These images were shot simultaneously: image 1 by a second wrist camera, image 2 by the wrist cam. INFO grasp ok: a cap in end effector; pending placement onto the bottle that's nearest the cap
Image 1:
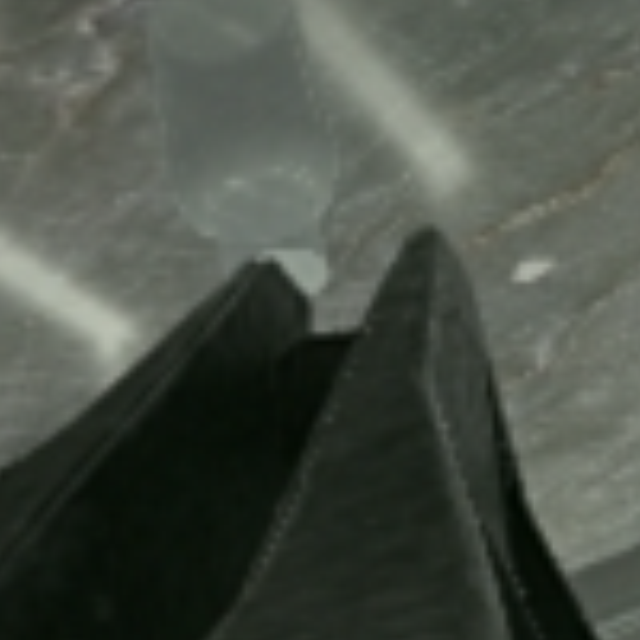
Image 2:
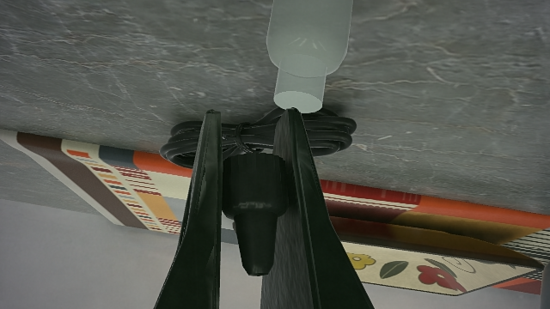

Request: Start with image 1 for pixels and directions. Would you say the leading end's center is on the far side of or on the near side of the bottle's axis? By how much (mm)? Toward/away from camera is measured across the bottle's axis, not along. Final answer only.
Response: Near side, 6.7 mm

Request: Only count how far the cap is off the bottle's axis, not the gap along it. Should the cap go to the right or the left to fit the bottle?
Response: It should go to the left.

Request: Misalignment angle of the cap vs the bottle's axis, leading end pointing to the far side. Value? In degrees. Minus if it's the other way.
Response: -7

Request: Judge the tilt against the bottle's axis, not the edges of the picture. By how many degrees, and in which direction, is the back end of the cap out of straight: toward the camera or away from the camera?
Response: 7°, away from the camera

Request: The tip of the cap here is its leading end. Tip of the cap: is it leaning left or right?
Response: Right.

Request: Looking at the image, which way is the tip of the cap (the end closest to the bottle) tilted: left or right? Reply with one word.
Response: right

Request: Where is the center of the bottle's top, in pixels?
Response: (277, 280)

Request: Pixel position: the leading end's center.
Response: (351, 358)

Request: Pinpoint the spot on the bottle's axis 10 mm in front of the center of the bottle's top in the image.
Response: (294, 355)

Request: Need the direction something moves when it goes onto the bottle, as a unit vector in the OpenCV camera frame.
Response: [-0.21, -0.79, 0.58]

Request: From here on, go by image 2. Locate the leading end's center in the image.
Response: (252, 164)

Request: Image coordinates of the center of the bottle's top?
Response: (297, 102)

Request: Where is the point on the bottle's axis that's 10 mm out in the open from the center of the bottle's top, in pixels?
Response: (292, 141)

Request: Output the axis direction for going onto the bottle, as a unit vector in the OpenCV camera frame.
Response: [0.15, -0.93, 0.33]

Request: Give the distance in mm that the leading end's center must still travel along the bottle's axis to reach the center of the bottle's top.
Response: 15.9 mm

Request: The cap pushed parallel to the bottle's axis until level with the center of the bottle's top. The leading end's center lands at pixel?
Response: (263, 103)

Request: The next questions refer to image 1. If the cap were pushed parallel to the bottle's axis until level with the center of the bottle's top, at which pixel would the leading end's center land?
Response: (321, 235)
